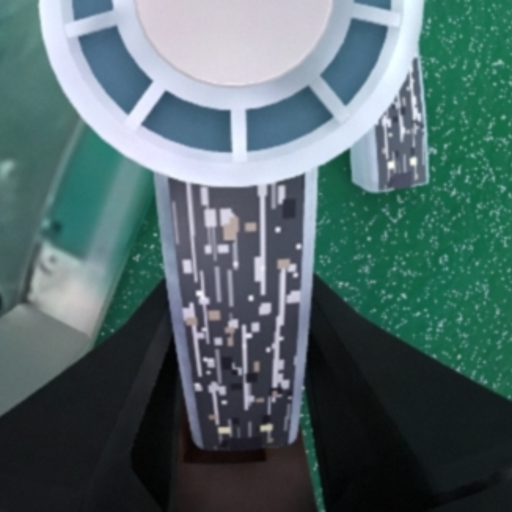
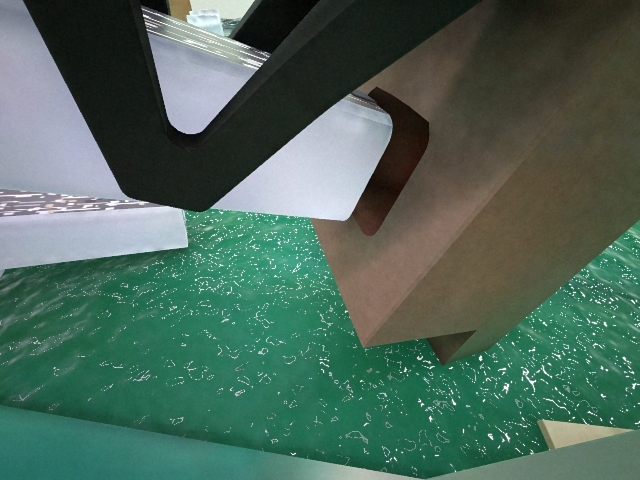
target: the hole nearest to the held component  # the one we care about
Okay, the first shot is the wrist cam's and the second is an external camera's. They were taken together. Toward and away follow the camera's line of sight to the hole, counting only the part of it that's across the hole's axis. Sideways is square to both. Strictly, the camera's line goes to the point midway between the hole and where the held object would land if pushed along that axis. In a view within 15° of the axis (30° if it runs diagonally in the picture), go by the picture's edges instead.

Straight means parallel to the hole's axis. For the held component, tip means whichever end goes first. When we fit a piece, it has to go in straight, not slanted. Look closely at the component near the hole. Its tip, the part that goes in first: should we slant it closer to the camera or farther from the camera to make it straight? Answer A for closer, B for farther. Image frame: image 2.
A

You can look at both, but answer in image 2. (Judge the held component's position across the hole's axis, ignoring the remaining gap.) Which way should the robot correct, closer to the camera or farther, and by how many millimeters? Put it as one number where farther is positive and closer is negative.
-7 mm

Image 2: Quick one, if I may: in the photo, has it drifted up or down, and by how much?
Up, 1 mm

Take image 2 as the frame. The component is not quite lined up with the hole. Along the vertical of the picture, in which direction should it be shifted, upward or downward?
Downward

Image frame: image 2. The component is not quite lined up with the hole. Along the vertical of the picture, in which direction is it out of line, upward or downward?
Upward
